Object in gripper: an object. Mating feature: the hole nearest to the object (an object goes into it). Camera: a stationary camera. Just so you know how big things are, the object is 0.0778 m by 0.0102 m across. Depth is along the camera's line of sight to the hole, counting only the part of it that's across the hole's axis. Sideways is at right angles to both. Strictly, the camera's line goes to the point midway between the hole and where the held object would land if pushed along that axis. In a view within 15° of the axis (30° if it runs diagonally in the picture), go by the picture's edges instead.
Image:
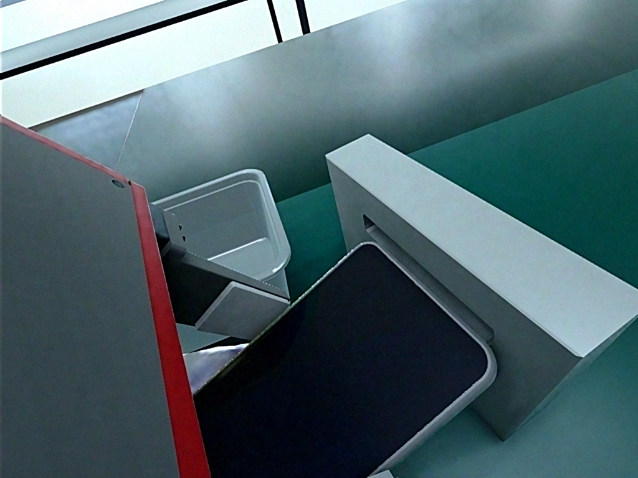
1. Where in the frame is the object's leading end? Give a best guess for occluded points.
(427, 288)
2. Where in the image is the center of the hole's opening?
(415, 269)
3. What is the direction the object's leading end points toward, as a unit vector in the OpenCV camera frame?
[0.74, -0.67, -0.03]
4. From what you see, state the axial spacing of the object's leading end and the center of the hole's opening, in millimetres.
3.0 mm
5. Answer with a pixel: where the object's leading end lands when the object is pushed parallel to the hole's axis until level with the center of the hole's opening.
(432, 285)
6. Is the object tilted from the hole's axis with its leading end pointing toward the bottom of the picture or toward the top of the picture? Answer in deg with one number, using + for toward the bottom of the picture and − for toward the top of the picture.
-9
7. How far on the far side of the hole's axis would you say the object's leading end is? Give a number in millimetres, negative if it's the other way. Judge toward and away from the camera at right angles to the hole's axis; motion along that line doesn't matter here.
-5.2
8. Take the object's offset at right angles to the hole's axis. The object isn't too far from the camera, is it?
No, it isn't.
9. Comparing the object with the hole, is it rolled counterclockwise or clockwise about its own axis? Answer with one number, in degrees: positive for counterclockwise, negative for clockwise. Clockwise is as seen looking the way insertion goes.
0
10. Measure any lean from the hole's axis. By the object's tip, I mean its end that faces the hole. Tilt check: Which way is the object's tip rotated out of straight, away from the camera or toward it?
The tip is rotated 17° toward the camera.
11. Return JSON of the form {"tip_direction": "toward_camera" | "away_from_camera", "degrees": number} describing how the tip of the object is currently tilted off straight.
{"tip_direction": "toward_camera", "degrees": 17}
